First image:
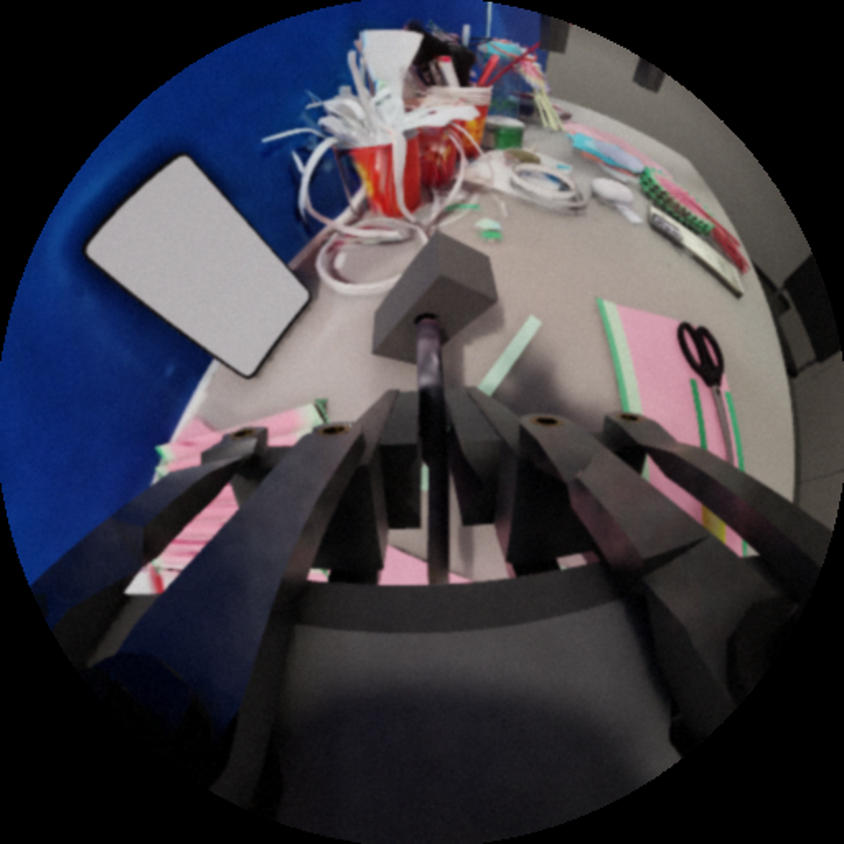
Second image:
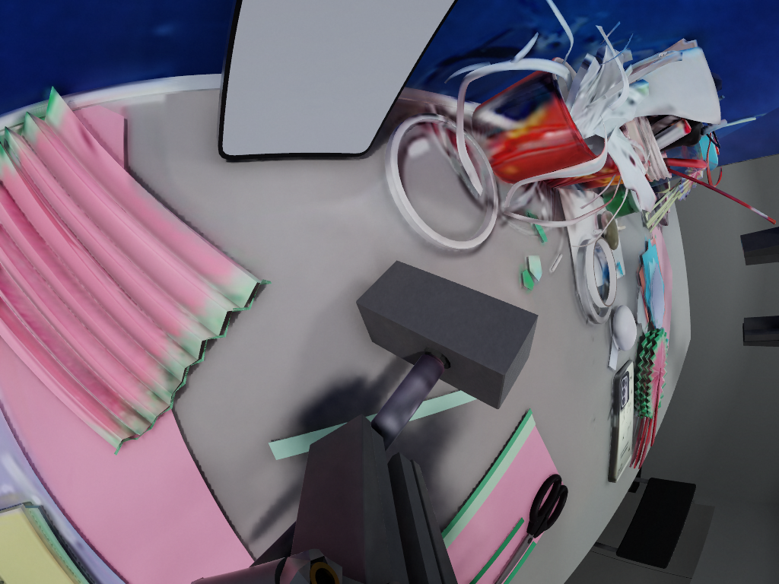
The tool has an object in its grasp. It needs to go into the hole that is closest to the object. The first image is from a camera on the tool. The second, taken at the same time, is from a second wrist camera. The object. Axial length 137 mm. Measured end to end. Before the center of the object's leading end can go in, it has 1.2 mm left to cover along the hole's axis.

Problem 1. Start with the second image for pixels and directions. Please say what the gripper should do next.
It's lined up and straight, so push it straight in.

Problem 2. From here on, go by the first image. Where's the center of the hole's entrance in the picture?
(427, 321)

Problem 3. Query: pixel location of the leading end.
(427, 323)

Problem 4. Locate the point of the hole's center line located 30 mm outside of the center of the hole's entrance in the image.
(429, 378)

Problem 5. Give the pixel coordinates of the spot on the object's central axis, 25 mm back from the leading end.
(429, 370)

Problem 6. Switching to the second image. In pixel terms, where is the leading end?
(435, 360)

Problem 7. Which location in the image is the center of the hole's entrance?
(437, 358)

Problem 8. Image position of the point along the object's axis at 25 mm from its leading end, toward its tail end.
(398, 409)

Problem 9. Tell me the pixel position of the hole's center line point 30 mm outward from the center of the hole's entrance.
(391, 416)

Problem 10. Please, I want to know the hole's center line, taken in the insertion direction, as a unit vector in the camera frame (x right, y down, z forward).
[0.61, -0.65, 0.46]

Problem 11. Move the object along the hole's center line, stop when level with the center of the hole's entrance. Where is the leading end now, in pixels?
(436, 358)

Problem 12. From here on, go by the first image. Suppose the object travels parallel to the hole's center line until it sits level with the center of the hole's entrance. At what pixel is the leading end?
(427, 321)

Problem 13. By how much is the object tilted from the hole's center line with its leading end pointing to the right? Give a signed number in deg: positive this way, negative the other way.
-0.6
